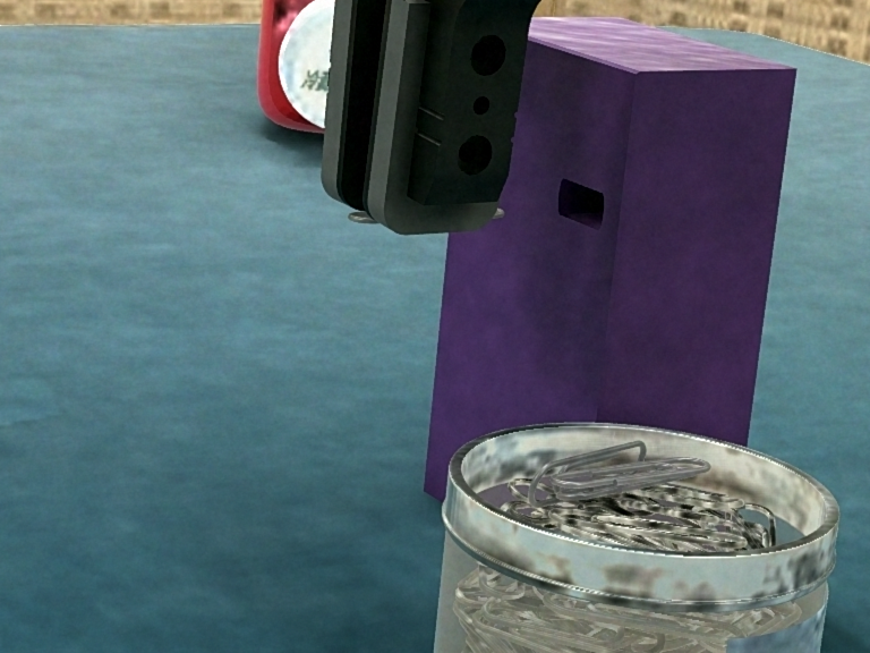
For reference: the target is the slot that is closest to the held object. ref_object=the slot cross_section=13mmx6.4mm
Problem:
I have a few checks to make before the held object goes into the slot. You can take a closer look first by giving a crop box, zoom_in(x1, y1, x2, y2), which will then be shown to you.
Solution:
zoom_in(470, 100, 640, 270)
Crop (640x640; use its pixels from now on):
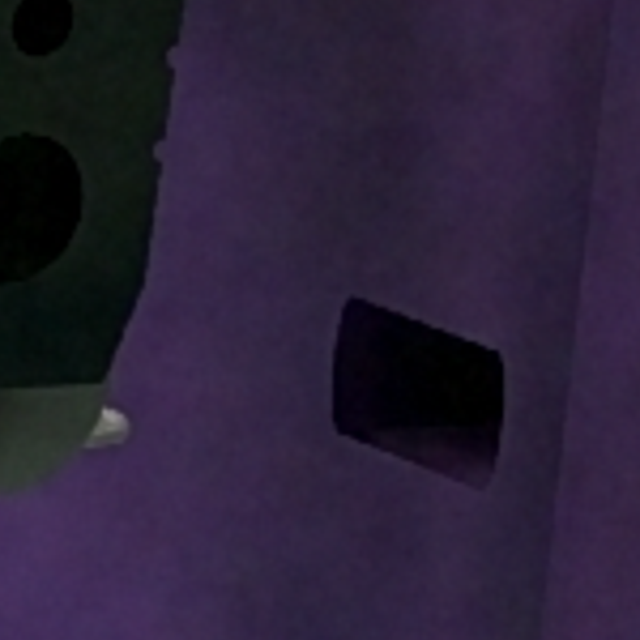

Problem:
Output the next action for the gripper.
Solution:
Roll the held object 3° clockwise, as seen from its back end. Then guide it straight in.

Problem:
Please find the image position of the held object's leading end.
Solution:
[114, 419]

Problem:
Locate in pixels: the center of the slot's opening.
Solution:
[416, 392]

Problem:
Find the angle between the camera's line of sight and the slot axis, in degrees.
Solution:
54°

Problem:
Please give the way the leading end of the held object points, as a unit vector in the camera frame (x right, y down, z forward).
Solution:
[0.84, -0.07, 0.54]

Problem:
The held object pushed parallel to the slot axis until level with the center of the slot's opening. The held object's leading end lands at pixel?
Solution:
[407, 404]
